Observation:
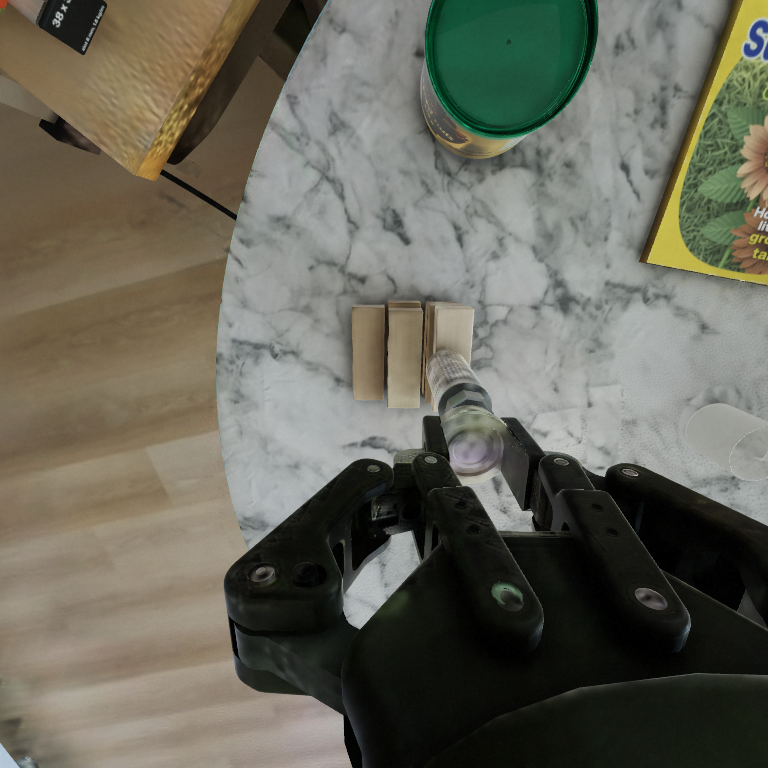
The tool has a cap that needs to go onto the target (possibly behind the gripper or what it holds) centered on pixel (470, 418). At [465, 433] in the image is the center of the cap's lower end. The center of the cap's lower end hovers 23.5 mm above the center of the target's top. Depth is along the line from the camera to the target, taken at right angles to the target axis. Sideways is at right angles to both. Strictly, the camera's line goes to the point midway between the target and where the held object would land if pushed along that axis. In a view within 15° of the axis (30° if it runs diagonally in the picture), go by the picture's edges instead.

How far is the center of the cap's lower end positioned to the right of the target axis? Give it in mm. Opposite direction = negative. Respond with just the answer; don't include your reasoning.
-4.8
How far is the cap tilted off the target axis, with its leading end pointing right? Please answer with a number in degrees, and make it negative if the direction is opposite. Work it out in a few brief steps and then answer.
Leading end at [465, 433]
10 mm back along its center line: [469, 446]
If it were straight, that would be at [470, 443]
The difference has a component of 1.6 px left
At about 2.43 px/mm, that's 1.6 / 2.43 = 0.7 mm
Its rear end leans asin(0.7 / 10) = 4° that way, so its leading end points right
=> 4
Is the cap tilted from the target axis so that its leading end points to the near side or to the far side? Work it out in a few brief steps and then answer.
If it were straight, the cap would be seen about 28° from end-on
It's seen about 35° from end-on
Its rear end leans 35 - 28 = 7° to the far side, so its leading end points to the near side
=> Near side
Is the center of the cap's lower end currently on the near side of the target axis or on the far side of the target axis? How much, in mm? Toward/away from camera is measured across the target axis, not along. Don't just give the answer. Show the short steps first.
Leading end at [465, 433], target at [470, 418]
Gap along the axis ≈ 23.5 mm
Pushed straight on, it lands at [456, 412]
Its miss has a component of 11.0 px to the near side
Scale that way ≈ 1.84 px/mm
Offset = 11.0 / 1.84 = 6.0 mm
=> Near side, 6.0 mm
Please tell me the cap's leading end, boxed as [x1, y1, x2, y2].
[433, 404, 498, 459]
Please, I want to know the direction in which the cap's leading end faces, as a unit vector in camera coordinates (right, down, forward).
[0.01, -0.45, 0.89]
